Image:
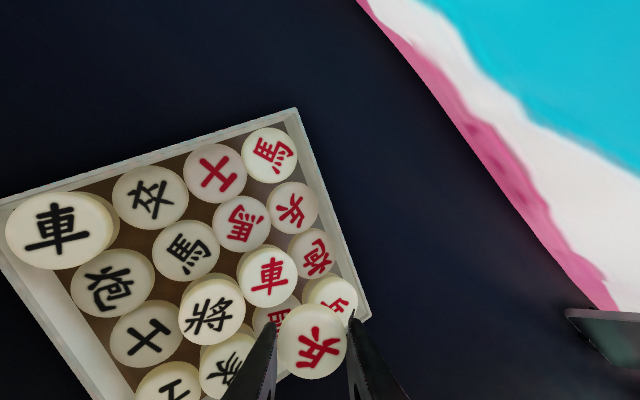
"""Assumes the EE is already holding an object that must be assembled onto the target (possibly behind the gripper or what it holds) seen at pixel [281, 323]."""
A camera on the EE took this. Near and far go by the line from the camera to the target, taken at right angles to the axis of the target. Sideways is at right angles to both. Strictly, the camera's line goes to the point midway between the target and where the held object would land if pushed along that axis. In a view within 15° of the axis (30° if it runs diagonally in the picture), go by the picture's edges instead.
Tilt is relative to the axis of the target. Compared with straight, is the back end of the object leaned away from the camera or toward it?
Toward the camera

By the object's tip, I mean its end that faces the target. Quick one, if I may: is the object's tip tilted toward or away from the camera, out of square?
Away

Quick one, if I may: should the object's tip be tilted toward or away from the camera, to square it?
Toward

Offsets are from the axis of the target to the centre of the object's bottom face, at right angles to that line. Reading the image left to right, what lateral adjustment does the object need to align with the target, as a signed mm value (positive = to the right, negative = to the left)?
-9.1 mm

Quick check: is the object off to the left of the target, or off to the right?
It's off to the right.

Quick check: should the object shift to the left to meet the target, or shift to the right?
It should shift to the left.

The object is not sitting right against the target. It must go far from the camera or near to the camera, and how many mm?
Far from the camera, by 6.5 mm.

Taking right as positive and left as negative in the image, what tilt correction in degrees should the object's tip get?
-18.6°
